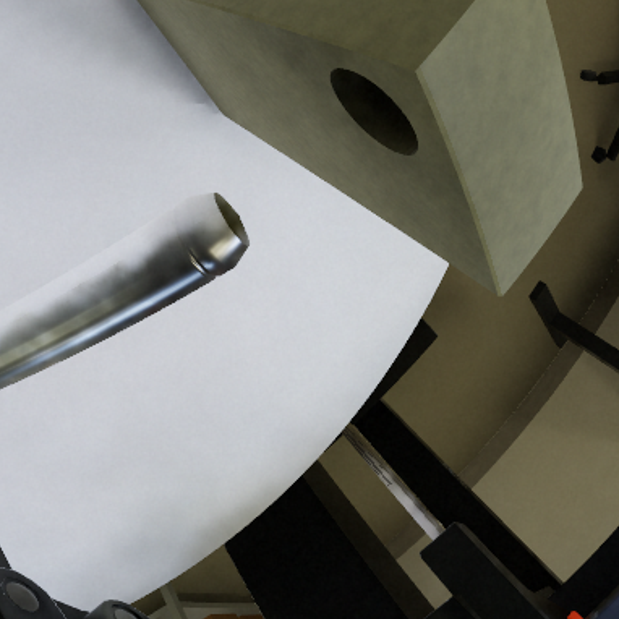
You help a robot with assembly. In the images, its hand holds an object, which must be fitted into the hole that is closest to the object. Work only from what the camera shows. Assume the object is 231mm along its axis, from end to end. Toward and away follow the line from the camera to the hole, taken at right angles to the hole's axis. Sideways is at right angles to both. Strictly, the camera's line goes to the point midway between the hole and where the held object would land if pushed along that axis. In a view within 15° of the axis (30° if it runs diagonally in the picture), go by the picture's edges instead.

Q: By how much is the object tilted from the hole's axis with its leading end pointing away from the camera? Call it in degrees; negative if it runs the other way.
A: -12.3

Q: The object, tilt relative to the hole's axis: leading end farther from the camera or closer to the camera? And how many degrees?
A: Closer, 12.3°

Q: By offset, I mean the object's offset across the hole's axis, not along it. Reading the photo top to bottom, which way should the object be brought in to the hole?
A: Toward the bottom

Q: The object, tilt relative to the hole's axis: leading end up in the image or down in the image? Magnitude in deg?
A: Down, 8.0°

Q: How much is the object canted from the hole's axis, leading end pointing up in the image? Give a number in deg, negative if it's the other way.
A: -8.0
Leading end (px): (238, 213)
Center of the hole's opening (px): (373, 112)
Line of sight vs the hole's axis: 69.9°
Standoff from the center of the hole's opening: 22 mm
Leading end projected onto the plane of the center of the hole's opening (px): (358, 96)
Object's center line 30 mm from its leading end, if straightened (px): (56, 364)
